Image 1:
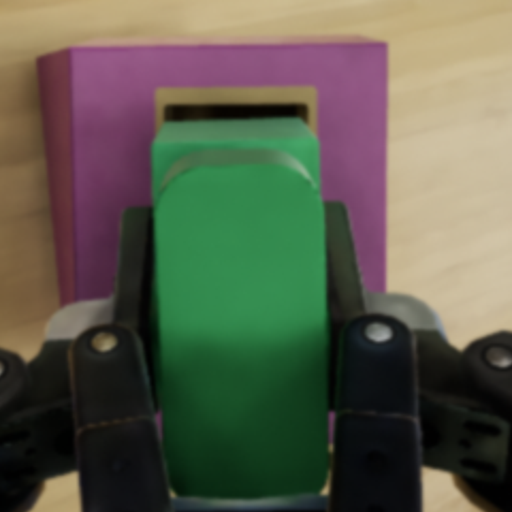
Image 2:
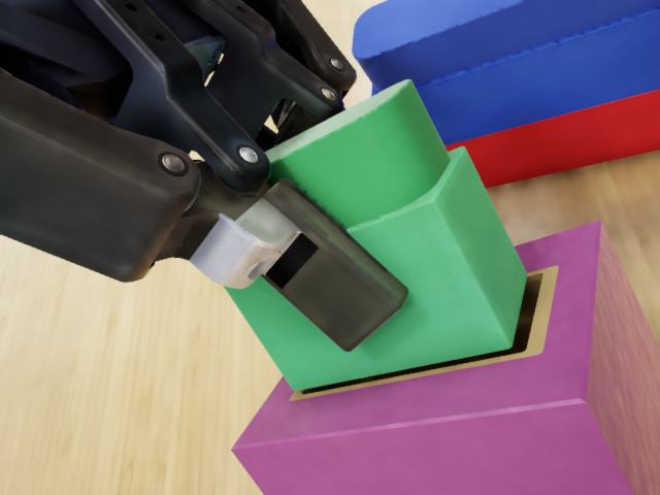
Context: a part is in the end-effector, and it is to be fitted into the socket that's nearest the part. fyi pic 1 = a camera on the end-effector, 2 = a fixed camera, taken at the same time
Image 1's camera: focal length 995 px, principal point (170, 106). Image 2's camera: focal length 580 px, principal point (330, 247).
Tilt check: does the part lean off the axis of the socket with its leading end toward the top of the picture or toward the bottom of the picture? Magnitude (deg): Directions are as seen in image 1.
Down, 1 deg
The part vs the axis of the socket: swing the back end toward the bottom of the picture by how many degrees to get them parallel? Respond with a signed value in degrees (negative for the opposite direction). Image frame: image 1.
+1
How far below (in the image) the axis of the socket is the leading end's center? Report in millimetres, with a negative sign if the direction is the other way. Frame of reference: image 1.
+3.0
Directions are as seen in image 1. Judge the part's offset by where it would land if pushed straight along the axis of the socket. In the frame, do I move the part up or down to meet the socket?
up
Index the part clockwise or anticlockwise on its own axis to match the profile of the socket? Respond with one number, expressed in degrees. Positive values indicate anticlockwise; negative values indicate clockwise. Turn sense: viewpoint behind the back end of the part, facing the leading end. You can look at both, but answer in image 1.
-1
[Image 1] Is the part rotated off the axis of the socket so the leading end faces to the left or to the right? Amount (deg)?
0 deg
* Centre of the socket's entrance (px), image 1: (236, 244)
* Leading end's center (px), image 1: (236, 258)
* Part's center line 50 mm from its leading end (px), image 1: (241, 327)
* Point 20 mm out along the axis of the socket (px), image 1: (237, 268)
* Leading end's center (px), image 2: (406, 334)
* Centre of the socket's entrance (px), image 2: (417, 336)
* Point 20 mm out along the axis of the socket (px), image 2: (381, 273)
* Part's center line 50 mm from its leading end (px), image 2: (312, 171)
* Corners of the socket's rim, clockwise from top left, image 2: (345, 325), (543, 272), (525, 351), (300, 395)
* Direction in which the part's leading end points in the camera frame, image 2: [0.49, 0.83, 0.27]
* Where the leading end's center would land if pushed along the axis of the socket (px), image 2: (408, 337)
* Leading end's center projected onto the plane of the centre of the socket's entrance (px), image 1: (235, 257)
